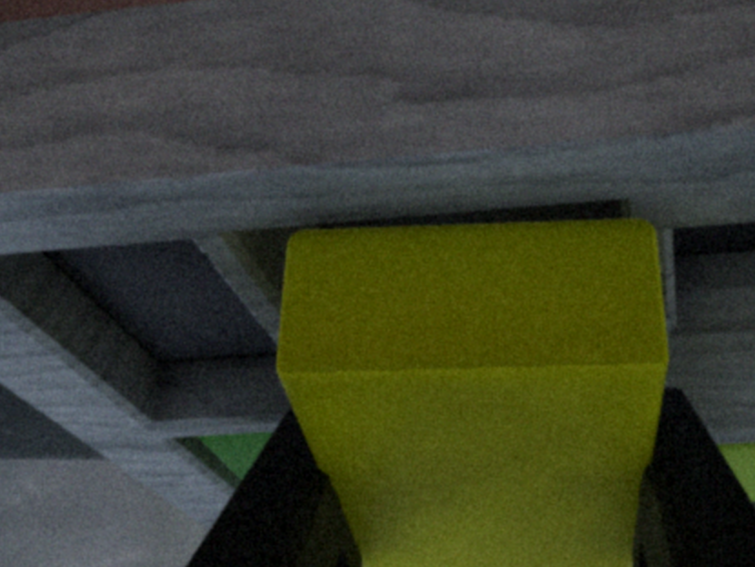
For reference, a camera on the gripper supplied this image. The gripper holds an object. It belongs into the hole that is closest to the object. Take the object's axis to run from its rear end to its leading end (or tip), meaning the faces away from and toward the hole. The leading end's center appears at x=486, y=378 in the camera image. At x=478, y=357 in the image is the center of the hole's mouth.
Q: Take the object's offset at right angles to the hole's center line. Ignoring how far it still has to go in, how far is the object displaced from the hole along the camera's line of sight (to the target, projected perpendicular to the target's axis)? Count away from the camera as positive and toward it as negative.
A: -3.0 mm
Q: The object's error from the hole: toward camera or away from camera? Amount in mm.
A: Toward camera, 3.0 mm.
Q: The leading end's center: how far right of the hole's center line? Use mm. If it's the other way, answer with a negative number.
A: 0.7
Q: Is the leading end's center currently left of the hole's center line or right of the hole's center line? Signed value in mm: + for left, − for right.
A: -0.7
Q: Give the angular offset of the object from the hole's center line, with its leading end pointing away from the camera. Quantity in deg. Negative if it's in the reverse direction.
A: 5
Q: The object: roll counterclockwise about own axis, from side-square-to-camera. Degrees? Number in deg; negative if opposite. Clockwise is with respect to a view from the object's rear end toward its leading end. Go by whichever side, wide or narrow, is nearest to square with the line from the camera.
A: 2
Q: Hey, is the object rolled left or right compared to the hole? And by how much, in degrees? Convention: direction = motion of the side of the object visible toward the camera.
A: right, 6°
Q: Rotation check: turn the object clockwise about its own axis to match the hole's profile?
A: no
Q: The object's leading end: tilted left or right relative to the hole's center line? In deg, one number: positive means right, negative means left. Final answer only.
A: 0
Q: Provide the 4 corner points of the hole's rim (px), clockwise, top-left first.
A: x=222, y=233, x=625, y=200, x=652, y=440, x=387, y=454
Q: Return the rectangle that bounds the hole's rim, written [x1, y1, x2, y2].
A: [222, 200, 652, 454]
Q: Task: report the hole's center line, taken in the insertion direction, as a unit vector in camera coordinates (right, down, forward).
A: [0.00, -0.88, 0.48]
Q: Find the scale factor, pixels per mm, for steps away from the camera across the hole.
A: 3.6
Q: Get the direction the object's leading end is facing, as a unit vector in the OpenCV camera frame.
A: [0.01, -0.83, 0.55]
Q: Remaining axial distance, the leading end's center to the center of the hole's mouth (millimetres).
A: 3.3 mm
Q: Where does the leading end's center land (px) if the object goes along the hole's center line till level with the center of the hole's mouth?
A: x=486, y=346
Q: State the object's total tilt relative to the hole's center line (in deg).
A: 5°
